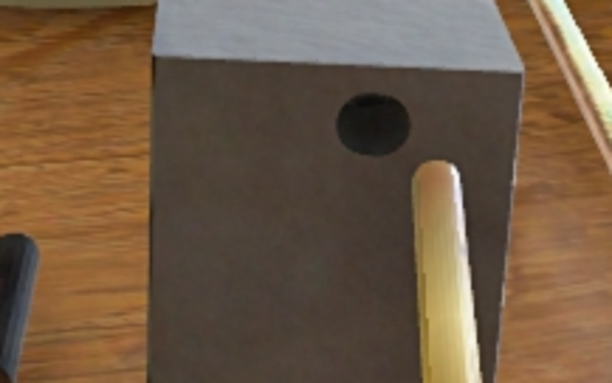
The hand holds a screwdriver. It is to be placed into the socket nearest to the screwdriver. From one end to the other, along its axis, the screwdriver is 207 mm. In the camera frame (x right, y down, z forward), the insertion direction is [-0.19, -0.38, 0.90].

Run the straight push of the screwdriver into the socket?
Not yet. Swing the screwdriver's back end 7° to the right and 3° nearer to the camera, pivoting on its leading end. Shift the screwdriver 4.8 mm to the left and 1.8 mm further from the camera. Then guide it straight in.
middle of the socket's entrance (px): (373, 125)
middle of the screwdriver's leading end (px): (436, 179)
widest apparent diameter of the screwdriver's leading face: 48 px
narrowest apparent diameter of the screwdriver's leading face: 42 px
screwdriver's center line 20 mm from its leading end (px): (432, 282)
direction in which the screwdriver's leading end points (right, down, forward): [-0.08, -0.45, 0.89]
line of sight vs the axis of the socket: 20°
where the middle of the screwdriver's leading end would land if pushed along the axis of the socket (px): (415, 99)
